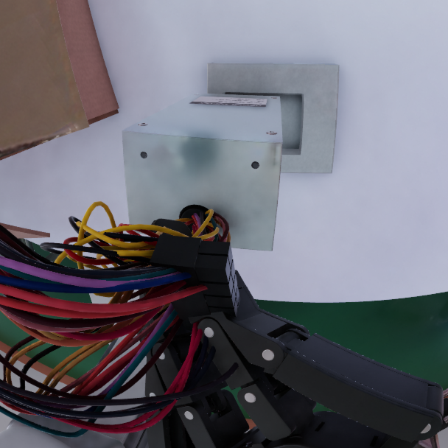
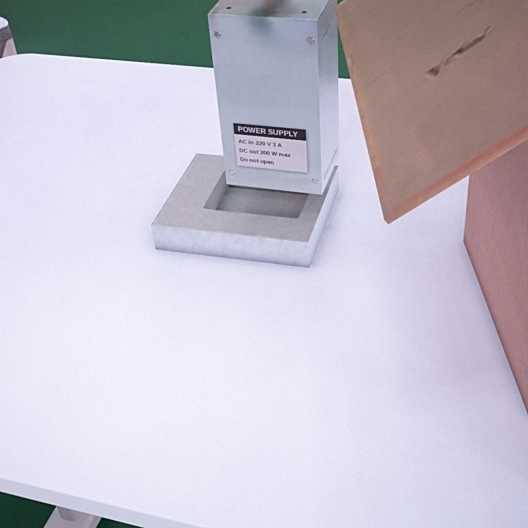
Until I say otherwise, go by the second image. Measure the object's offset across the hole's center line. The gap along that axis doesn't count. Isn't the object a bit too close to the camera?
Yes

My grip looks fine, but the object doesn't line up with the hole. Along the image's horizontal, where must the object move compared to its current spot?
To the left of it.

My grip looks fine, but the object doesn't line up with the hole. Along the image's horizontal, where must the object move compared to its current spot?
To the left of it.

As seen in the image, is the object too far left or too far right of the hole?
Too far right
